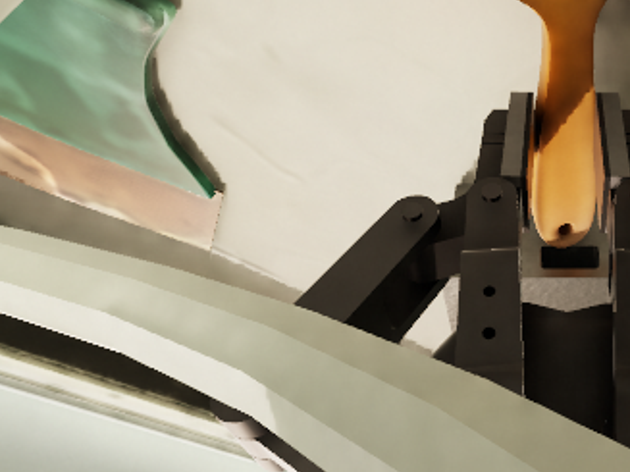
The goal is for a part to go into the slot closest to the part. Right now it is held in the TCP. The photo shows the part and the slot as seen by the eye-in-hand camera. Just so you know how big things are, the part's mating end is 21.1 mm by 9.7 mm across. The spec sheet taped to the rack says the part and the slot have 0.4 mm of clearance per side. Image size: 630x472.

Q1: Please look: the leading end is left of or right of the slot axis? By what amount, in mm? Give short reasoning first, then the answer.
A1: Leading end at (563, 239), slot at (569, 257)
Gap along the axis ≈ 1.1 mm
Pushed straight in, it lands at (563, 241)
Its miss has a component of 6.4 px left
Scale that way ≈ 2.69 px/mm
Offset = 6.4 / 2.69 = 2.4 mm
Answer: left, 2.4 mm
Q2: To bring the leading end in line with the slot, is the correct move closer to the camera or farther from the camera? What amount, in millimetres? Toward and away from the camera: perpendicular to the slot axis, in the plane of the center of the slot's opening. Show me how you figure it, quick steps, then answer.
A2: Leading end at (563, 239), slot at (569, 257)
Gap along the axis ≈ 1.1 mm
Pushed straight in, it lands at (563, 241)
Its miss has a component of 15.9 px farther from the camera
Scale that way ≈ 2.12 px/mm
Offset = 15.9 / 2.12 = 7.5 mm
Answer: closer, 7.5 mm
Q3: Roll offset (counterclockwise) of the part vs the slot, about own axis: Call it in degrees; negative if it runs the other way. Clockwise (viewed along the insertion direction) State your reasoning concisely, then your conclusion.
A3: Across its leading end, its midline runs from (552, 241) to (573, 237)
Matched to the slot, that would run from (552, 239) to (574, 239)
So it's rolled about 14° counterclockwise
Answer: 14
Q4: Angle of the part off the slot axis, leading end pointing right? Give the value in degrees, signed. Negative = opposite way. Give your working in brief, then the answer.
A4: Leading end at (563, 239)
50 mm back along its center line: (563, 142)
If it were straight, that would be at (563, 137)
The difference has a component of 0.1 px left
At about 3.14 px/mm, that's 0.1 / 3.14 = 0.0 mm
Its rear end leans asin(0.0 / 50) = 0° that way
Answer: 0
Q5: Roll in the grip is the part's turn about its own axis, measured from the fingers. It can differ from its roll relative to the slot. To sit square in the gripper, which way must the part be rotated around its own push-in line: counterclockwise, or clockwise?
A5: It must be rotated clockwise, by 14 degrees.
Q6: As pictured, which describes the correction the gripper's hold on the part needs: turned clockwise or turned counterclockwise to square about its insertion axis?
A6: It needs to be turned clockwise.
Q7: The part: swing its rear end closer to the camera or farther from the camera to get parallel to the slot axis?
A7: farther
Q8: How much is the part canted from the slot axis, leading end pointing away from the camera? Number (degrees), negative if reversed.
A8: 3
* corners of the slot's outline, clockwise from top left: (539, 246), (598, 245), (600, 268), (539, 269)
